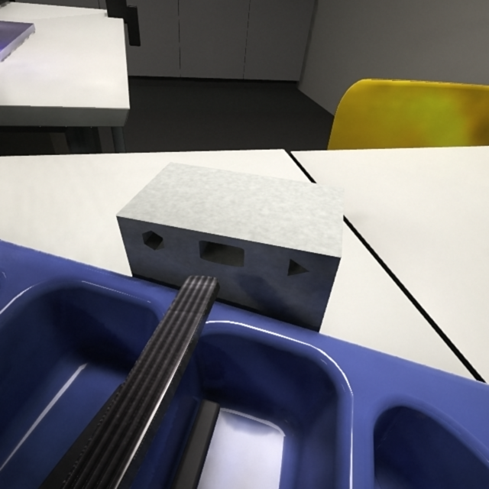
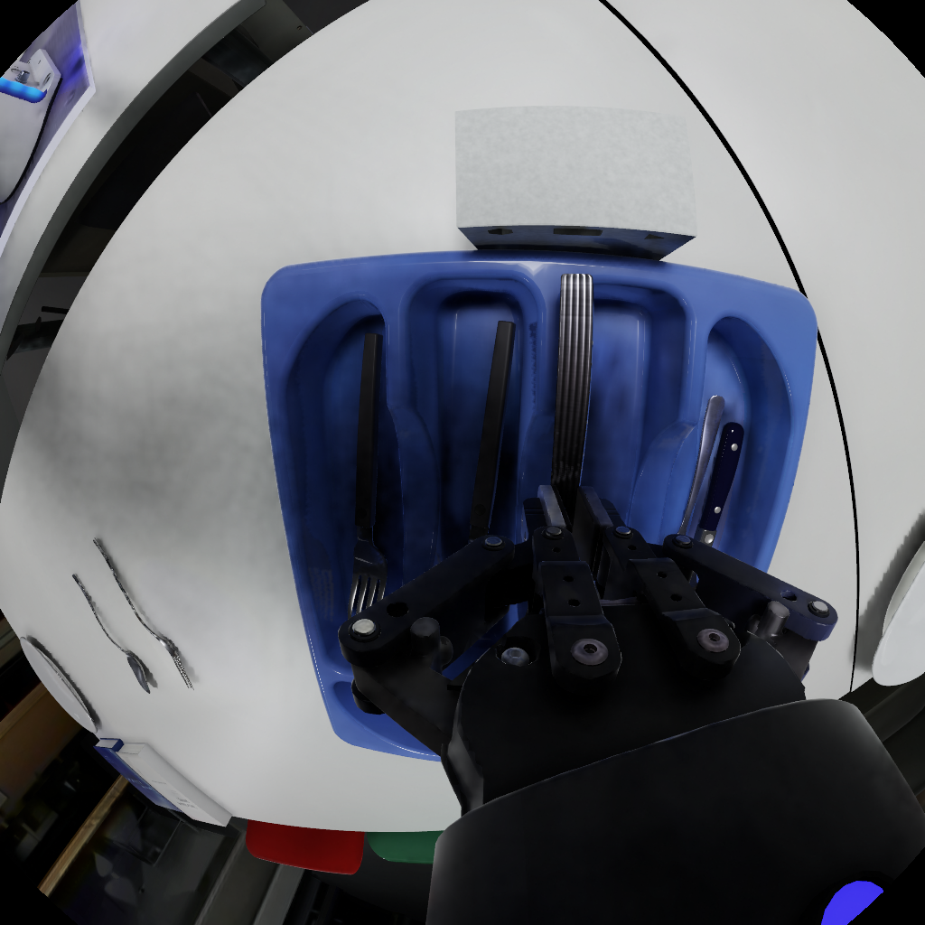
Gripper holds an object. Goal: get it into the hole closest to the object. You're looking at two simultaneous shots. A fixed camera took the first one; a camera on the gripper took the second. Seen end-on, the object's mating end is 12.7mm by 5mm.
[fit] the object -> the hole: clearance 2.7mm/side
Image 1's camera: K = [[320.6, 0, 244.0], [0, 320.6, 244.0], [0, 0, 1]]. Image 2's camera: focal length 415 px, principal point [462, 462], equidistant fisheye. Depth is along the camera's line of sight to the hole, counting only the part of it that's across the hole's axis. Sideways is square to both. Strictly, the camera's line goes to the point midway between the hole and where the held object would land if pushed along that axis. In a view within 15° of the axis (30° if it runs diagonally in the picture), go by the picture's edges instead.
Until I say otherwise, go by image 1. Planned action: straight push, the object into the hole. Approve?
Not yet. Roll the object 11° clockwise, as seen from its rear end. Then guide it straight in.
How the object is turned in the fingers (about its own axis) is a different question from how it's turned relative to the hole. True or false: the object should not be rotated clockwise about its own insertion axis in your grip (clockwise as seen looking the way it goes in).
False
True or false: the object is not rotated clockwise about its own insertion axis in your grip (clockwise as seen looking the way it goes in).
True
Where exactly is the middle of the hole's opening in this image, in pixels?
[221, 254]
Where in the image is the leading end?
[204, 280]
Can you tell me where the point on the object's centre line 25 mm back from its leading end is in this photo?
[172, 341]
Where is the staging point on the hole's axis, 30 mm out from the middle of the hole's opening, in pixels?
[192, 314]
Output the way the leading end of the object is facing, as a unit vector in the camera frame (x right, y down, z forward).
[0.28, -0.61, 0.74]
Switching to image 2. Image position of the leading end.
[577, 274]
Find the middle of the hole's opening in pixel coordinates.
[577, 232]
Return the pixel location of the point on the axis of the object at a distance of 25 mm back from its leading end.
[575, 341]
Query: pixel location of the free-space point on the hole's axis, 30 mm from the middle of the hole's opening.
[578, 309]
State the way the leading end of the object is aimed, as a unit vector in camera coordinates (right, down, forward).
[0.00, -0.95, -0.33]
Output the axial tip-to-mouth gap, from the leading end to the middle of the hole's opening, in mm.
16.8
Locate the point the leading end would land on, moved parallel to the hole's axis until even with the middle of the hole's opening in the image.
[576, 230]
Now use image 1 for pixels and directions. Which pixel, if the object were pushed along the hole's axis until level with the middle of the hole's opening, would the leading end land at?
[219, 250]
